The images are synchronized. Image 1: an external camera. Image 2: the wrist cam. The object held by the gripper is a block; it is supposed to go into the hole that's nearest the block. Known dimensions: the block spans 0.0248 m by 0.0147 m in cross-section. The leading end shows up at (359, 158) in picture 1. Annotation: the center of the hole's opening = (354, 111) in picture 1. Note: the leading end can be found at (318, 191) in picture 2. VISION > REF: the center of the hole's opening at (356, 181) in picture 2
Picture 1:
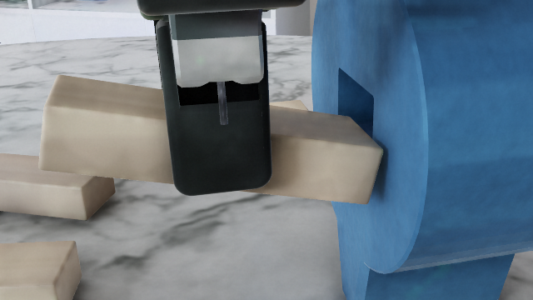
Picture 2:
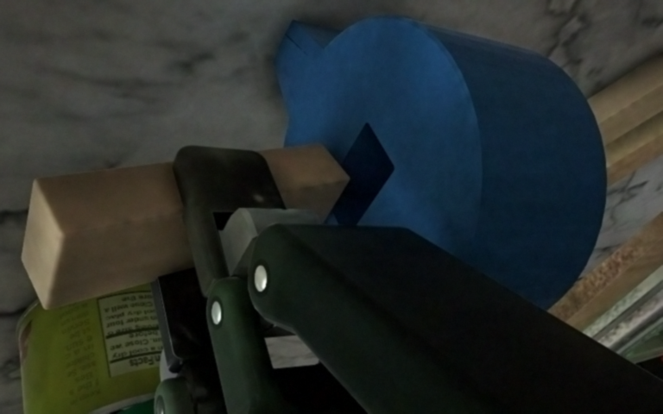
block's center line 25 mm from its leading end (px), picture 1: (265, 146)
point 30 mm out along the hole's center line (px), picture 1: (244, 123)
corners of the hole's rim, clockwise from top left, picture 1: (338, 66), (374, 96), (371, 162), (337, 124)
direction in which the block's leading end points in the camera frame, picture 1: [0.96, 0.12, 0.26]
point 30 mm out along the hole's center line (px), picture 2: (254, 177)
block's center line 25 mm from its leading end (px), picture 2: (247, 205)
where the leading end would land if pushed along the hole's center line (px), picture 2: (326, 191)
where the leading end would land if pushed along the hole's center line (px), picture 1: (369, 157)

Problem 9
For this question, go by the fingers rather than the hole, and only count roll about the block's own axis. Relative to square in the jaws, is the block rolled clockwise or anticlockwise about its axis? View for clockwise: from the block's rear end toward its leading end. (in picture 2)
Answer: anticlockwise

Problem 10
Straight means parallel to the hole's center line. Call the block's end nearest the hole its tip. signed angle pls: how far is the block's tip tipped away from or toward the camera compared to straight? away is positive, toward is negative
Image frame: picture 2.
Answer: +11°

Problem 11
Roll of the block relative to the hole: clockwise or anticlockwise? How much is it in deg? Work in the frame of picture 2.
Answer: 1° anticlockwise

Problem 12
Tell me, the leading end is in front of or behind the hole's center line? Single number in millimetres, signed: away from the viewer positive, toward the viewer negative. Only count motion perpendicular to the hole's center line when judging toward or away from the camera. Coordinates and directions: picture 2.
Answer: 14.4

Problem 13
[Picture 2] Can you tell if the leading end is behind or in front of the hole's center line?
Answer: behind

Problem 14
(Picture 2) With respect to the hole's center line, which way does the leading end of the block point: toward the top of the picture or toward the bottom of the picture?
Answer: up

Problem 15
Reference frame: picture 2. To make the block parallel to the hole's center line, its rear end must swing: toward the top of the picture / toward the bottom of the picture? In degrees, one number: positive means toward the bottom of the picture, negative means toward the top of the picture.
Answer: -10

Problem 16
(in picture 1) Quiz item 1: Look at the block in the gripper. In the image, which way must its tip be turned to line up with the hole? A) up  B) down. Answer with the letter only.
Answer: A

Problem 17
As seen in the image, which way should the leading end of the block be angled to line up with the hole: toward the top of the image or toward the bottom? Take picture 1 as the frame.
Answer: top
